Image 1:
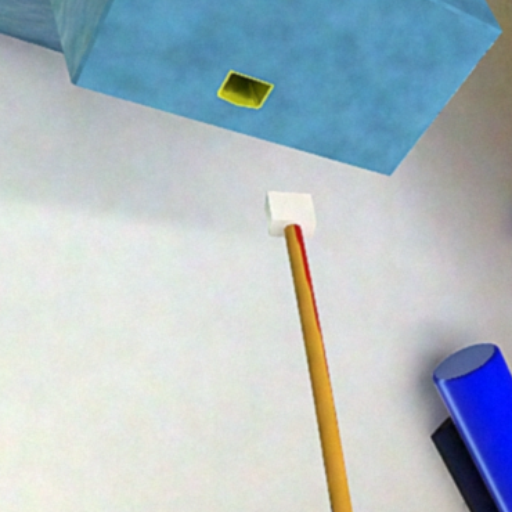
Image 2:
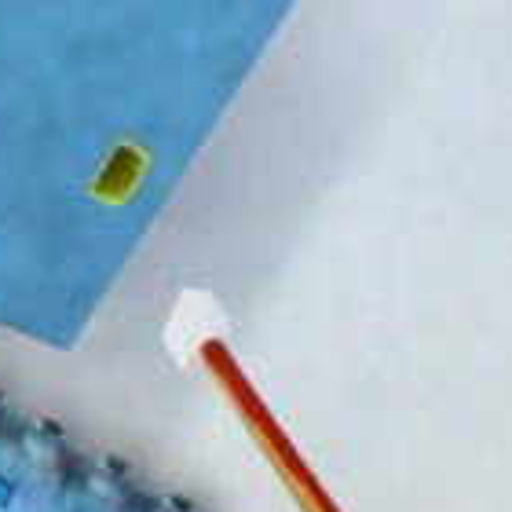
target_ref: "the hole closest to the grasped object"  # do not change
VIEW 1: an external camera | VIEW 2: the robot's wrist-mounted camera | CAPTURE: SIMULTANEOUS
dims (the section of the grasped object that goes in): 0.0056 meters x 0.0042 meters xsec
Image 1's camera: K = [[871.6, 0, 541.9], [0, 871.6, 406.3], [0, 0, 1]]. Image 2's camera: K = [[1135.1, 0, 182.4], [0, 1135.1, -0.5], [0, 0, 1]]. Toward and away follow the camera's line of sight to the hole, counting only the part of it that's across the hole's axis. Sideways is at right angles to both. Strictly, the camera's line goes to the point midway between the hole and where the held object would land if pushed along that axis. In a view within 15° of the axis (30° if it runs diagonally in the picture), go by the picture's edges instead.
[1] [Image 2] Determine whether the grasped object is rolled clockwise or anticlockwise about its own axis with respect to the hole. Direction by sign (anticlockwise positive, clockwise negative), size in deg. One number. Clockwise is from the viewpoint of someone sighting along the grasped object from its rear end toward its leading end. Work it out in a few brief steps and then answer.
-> Across its leading end, its midline runs from (170, 311) to (203, 314)
Matched to the hole, that would run from (173, 306) to (200, 319)
So it's rolled about 20° anticlockwise
Answer: 20

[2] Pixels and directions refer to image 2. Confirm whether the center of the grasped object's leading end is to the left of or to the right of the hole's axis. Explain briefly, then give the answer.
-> Leading end at (187, 312), hole at (120, 174)
Gap along the axis ≈ 28.1 mm
Pushed straight in, it lands at (70, 186)
Its miss has a component of 44.4 px to the left
Scale that way ≈ 8.75 px/mm
Offset = 44.4 / 8.75 = 5.1 mm
Answer: Left

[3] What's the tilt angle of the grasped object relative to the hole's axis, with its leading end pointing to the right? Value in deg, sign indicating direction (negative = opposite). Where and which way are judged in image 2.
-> 9

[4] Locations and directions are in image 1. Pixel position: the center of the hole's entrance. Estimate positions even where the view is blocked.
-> (244, 91)

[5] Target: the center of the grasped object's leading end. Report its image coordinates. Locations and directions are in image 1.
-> (287, 201)

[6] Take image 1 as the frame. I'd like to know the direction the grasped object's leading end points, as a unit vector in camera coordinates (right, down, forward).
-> [-0.31, -0.79, 0.53]

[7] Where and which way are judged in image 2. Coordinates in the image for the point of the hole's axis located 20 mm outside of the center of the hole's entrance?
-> (204, 254)

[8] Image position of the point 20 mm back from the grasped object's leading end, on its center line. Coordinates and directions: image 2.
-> (275, 470)

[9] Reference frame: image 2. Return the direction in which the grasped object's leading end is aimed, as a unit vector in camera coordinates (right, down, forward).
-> [-0.35, -0.39, 0.85]

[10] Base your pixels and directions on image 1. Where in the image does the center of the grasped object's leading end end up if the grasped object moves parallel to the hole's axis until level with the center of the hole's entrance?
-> (234, 57)

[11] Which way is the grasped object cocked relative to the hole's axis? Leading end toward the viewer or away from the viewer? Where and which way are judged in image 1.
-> Away

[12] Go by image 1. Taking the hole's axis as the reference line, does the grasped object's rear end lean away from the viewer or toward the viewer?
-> Toward

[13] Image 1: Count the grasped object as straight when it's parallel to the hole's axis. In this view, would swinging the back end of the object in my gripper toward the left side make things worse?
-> Yes

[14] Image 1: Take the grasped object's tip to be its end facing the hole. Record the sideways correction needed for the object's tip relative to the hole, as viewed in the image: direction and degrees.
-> Left, 5°
